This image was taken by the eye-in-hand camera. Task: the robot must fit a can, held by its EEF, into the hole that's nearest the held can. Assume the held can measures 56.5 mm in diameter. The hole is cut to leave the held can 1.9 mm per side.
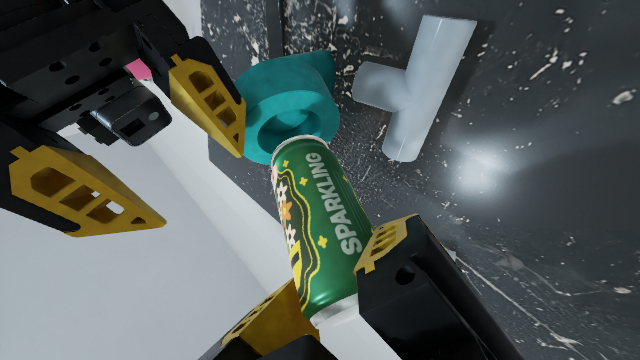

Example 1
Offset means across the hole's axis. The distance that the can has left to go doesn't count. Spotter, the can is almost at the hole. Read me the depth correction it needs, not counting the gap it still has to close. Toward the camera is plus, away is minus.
+5.0 mm
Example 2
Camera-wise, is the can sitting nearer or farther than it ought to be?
farther
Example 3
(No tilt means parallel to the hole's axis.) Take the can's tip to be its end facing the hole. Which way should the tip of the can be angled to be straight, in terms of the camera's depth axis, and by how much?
Toward the camera, 13°
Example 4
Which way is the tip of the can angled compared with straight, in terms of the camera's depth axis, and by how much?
Away from the camera, 13°
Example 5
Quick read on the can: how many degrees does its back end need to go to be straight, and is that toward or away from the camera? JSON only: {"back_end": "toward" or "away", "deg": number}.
{"back_end": "away", "deg": 13}
